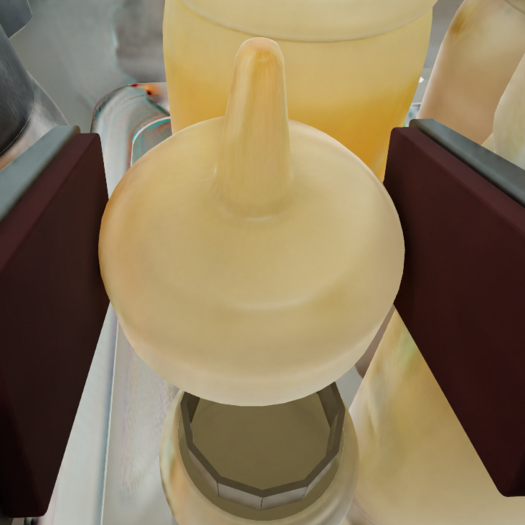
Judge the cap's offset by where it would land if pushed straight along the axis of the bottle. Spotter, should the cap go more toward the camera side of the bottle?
Yes
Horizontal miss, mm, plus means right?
-3.9 mm
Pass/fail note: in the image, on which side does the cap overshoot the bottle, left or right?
Left
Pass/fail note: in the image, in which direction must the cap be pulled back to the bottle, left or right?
Right
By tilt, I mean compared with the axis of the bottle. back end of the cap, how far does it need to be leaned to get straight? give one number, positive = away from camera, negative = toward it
+5°
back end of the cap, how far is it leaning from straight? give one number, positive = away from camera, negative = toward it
-5°
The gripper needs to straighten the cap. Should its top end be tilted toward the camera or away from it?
away
